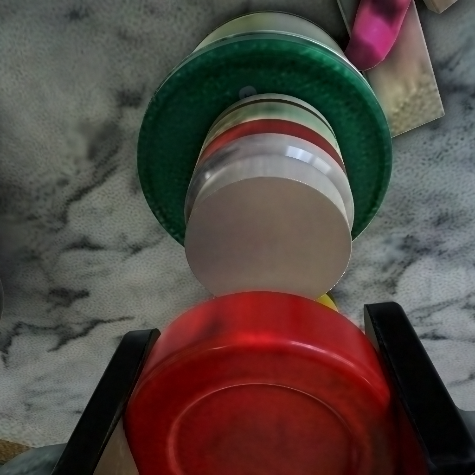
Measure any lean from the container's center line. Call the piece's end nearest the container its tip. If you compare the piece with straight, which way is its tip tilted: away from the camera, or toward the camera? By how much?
Away from the camera, 11 degrees

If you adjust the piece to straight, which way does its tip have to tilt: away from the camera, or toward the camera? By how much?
Toward the camera, 11 degrees

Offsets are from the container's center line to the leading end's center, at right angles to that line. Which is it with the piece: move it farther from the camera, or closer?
Move it closer to the camera, 7.4 mm.

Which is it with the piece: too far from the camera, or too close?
Too far from the camera, 7.4 mm.
